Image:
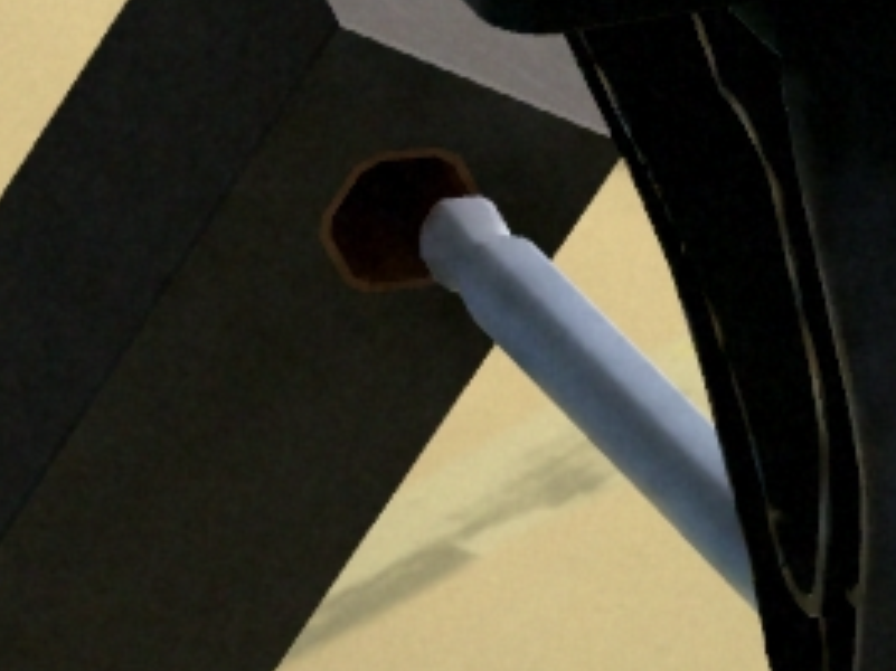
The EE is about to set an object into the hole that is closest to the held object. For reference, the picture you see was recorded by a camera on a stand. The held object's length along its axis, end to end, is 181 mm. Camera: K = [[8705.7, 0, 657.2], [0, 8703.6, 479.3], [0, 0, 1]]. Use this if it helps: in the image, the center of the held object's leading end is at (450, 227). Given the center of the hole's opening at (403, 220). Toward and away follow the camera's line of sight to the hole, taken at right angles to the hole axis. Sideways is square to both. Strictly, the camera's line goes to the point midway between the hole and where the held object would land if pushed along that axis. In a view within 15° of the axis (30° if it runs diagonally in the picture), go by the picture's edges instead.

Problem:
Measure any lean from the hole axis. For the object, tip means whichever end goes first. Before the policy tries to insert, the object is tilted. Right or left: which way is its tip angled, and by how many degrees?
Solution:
Left, 9 degrees
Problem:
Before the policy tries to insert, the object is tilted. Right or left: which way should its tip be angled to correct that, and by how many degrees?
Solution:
Right, 9 degrees
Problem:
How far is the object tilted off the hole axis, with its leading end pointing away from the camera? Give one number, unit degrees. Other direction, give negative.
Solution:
6
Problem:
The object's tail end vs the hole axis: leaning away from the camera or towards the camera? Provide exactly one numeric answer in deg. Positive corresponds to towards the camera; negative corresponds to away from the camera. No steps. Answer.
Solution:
6
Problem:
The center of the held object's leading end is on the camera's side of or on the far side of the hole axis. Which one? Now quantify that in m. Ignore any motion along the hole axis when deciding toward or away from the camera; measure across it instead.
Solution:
camera's side, 0.002 m
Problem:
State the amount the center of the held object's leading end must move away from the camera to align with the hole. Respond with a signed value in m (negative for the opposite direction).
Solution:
0.002
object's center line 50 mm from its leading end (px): (711, 490)
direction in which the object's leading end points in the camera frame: [-0.39, -0.40, 0.83]
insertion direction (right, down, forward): [-0.30, -0.55, 0.77]
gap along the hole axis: 0.007 m
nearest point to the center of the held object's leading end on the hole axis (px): (428, 267)
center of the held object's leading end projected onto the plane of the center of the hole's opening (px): (425, 180)
